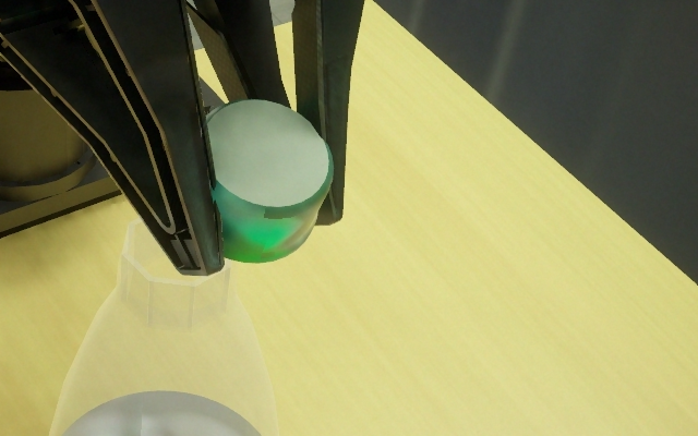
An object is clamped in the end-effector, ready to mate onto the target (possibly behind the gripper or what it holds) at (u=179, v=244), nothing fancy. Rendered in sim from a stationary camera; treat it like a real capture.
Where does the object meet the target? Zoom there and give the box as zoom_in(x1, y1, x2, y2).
zoom_in(50, 26, 460, 436)
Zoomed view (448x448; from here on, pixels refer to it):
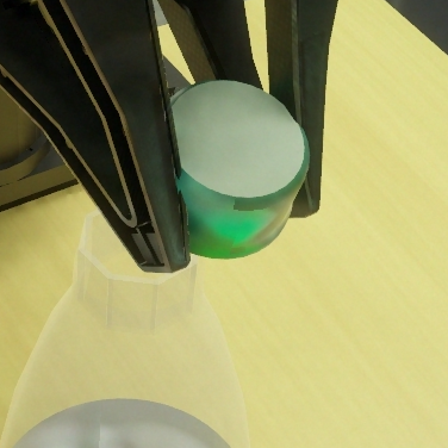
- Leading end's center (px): x=213, y=190
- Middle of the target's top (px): x=141, y=238
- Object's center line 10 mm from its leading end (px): x=225, y=162
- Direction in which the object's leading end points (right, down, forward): [-0.29, 0.53, 0.80]
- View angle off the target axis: 44°
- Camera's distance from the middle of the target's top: 28.4 cm
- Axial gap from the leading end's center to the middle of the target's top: 5.8 mm
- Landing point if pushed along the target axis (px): x=211, y=210
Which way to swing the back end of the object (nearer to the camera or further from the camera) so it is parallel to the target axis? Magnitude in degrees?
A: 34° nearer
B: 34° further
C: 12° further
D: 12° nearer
C
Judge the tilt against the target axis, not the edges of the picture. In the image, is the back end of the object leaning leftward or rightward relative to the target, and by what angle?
Rightward, 9°
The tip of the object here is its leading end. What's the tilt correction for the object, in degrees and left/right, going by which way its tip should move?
9° right
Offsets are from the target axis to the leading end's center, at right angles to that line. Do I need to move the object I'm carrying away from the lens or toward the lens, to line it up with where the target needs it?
I need to move it toward the lens.
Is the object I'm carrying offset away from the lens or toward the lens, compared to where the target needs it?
It's offset away from the lens.
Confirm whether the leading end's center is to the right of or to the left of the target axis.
Right
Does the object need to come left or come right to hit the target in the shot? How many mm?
Left, 13.3 mm
